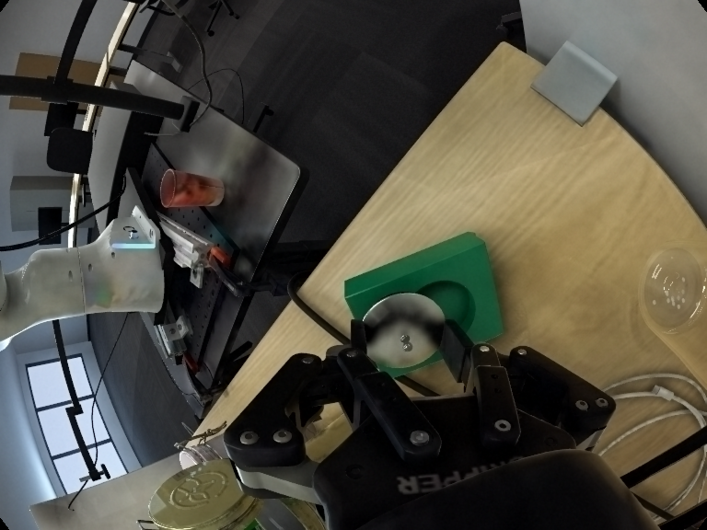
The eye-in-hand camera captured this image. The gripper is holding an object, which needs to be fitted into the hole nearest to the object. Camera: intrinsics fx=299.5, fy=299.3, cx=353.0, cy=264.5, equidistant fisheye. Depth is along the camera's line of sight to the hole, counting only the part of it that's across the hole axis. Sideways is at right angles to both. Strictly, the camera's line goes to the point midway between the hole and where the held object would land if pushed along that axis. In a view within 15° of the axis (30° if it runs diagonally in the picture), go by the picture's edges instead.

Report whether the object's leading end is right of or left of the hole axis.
Left
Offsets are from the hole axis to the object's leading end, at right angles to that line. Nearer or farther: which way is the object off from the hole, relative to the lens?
Nearer
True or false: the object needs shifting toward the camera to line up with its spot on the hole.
False
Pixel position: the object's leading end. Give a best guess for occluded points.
(401, 326)
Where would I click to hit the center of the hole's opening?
(440, 316)
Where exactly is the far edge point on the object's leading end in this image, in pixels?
(415, 353)
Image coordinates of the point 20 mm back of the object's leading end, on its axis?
(407, 345)
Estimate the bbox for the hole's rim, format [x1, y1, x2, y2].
[402, 280, 475, 348]
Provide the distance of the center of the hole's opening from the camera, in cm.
21.2 cm
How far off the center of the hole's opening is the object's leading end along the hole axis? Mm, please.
25 mm
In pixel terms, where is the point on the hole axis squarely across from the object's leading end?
(450, 334)
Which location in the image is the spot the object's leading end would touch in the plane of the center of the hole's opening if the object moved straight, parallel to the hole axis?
(395, 308)
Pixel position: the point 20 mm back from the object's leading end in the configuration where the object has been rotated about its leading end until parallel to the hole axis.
(407, 345)
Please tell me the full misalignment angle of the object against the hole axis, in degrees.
1°
